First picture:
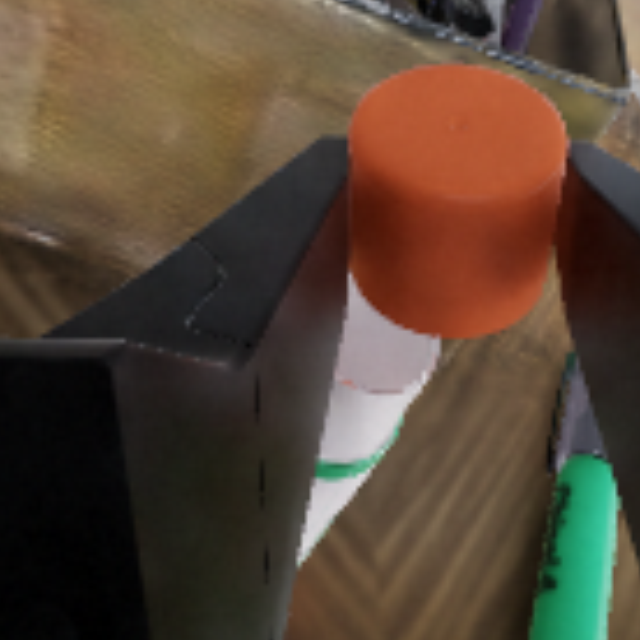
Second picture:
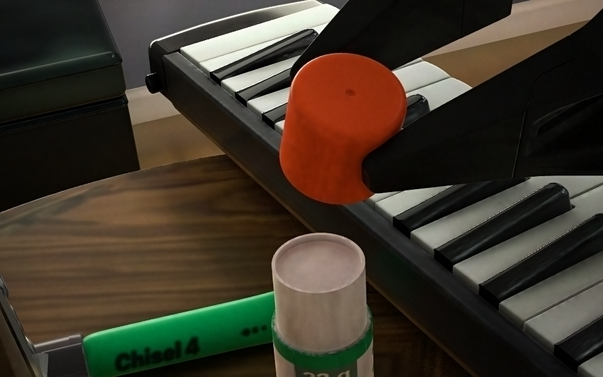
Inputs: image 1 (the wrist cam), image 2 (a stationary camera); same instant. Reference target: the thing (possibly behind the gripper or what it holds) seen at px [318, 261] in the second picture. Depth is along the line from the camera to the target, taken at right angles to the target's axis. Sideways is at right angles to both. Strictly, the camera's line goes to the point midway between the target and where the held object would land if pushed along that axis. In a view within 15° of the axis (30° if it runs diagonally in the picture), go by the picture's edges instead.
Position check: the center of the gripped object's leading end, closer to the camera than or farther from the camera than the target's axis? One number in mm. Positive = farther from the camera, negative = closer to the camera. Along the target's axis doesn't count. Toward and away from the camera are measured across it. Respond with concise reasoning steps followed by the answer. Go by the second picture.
The second picture: bottom at (334, 159), target at (318, 261)
The first picture: bottom at (447, 259), target at (371, 327)
Let g be the gap along the axis, d the offset away from the second picture's camera, and s the offset to the right in the second picture
s ≈ 5.2 mm
In the second picture it looks 23.3 mm out along the axis: 0.77 g + 0.64 d - 0.01 s = 23.3
In the first picture it looks 3.7 mm across the axis (right is positive): 0.99 d - 0.14 s = 3.7
Solving: g = 26.6 mm, d = 4.5 mm
So: +4.5
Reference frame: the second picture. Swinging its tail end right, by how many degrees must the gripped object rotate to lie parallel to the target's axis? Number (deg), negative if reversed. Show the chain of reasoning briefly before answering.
Bottom at (334, 159)
20 mm back along its center line: (347, 103)
If it were straight, that would be at (331, 84)
The difference has a component of 14.7 px right
At about 4.59 px/mm, that's 14.7 / 4.59 = 3.2 mm
Its tail end leans asin(3.2 / 20) = 9° that way, so its bottom points left
So: -9
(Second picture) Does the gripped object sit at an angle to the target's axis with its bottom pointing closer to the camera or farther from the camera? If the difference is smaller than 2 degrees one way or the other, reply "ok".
farther
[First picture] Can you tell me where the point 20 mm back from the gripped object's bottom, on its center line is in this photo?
(456, 143)
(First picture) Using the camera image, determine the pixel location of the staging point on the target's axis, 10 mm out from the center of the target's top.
(394, 290)
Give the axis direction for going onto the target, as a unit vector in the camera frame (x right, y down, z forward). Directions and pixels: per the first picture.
[-0.35, 0.72, 0.60]
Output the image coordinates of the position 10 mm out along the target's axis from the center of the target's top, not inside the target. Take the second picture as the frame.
(316, 229)
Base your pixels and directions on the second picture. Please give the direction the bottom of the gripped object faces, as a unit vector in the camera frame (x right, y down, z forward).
[-0.11, 0.59, 0.80]
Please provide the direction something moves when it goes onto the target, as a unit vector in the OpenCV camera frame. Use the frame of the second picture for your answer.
[0.06, 0.81, 0.58]
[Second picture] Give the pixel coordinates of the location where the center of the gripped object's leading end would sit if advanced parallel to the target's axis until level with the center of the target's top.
(338, 249)
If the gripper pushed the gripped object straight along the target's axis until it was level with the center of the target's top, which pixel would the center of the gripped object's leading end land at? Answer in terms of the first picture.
(376, 367)
